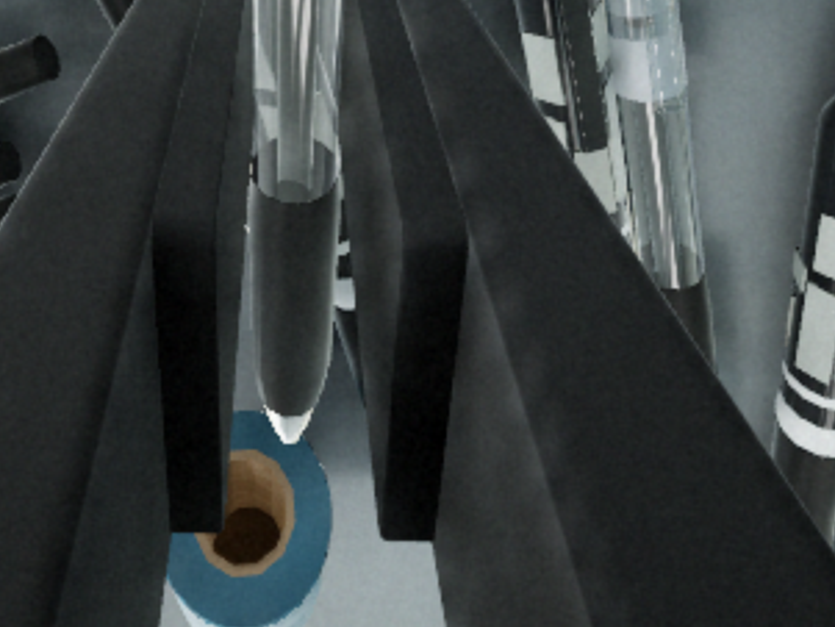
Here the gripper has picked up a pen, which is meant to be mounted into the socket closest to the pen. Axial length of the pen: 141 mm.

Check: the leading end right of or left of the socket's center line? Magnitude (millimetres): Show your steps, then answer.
Leading end at (289, 436), socket at (243, 509)
Gap along the axis ≈ 1.8 mm
Pushed straight in, it lands at (288, 440)
Its miss has a component of 44.7 px right
Scale that way ≈ 6.74 px/mm
Offset = 44.7 / 6.74 = 6.6 mm
Final answer: 6.6 mm right
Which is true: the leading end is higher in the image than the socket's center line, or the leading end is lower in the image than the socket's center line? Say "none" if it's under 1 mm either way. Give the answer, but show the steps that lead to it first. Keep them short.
Leading end at (289, 436), socket at (243, 509)
Gap along the axis ≈ 1.8 mm
Pushed straight in, it lands at (288, 440)
Its miss has a component of 69.2 px up in the image
Scale that way ≈ 8.17 px/mm
Offset = 69.2 / 8.17 = 8.5 mm
Final answer: Higher
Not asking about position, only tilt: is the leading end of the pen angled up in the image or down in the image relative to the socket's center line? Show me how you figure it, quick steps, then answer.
Leading end at (289, 436)
50 mm back along its center line: (293, 209)
If it were straight, that would be at (294, 291)
The difference has a component of 85.5 px up in the image
At about 8.7 px/mm, that's 85.5 / 8.7 = 9.8 mm
Its rear end leans asin(9.8 / 50) = 11° that way, so its leading end points down in the image
Final answer: Down
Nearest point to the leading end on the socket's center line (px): (243, 506)
